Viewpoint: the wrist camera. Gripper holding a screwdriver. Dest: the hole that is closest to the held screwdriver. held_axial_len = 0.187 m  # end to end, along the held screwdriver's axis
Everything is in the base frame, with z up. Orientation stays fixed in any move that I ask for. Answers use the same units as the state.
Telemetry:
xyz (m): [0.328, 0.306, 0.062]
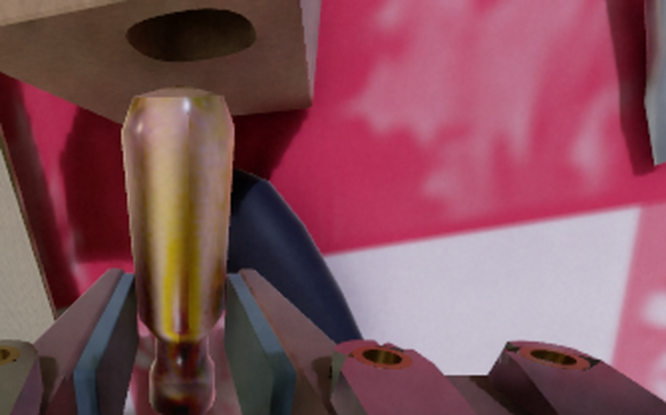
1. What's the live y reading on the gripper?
0.306 m
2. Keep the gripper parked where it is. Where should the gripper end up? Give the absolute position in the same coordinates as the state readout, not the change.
[0.328, 0.306, 0.062]
